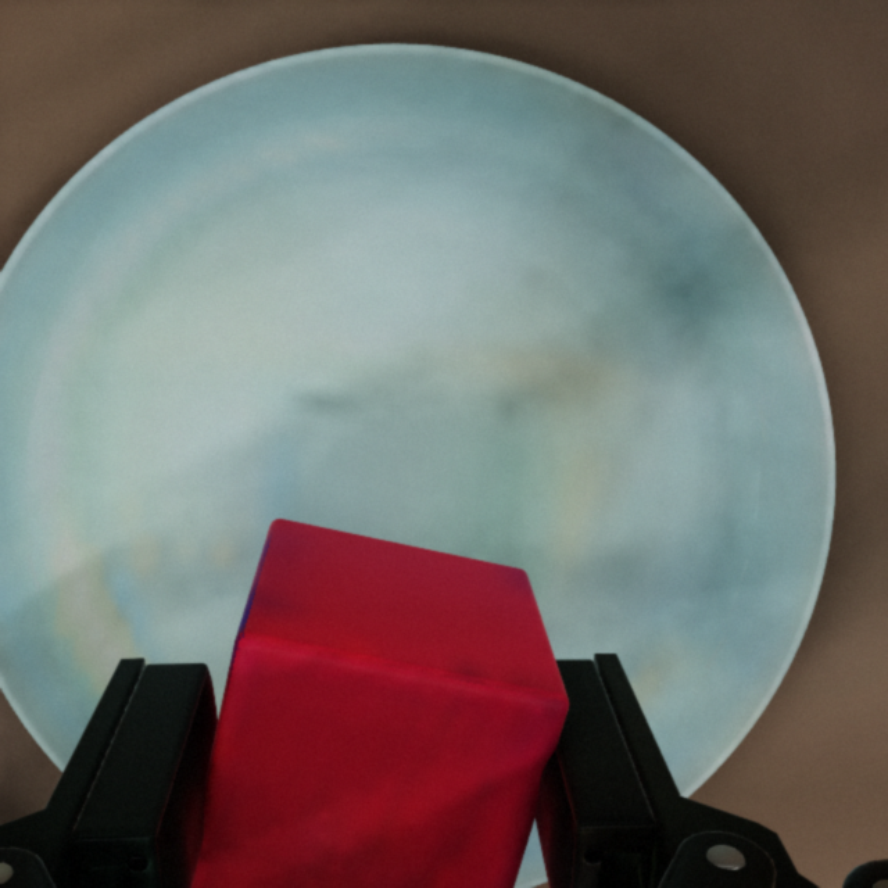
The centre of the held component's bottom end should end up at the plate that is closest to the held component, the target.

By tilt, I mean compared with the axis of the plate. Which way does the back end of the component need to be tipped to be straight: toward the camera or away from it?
The back end needs to be tipped toward the camera.
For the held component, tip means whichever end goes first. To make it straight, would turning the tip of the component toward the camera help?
No
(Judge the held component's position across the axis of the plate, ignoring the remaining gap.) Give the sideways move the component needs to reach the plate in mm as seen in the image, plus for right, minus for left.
+7.8 mm
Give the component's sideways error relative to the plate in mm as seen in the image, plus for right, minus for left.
-7.8 mm
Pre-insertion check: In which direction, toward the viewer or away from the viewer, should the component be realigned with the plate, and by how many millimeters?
Toward the viewer, 24.3 mm
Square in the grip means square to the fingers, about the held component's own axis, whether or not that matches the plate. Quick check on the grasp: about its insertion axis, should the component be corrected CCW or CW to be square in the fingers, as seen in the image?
CCW
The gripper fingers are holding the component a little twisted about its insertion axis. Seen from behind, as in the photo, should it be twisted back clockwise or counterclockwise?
Counterclockwise
